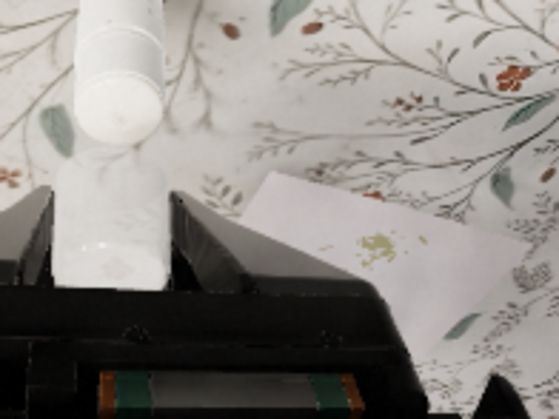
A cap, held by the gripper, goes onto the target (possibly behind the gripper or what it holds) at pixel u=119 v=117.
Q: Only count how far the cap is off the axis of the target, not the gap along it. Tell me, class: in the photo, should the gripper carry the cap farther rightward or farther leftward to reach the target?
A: It should carry it farther rightward.
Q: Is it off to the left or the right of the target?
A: left
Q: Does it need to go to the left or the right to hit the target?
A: right
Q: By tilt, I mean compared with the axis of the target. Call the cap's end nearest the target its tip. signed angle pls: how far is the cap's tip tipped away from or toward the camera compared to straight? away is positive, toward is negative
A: -10°
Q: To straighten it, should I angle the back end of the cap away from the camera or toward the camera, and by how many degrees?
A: Toward the camera, 10 degrees
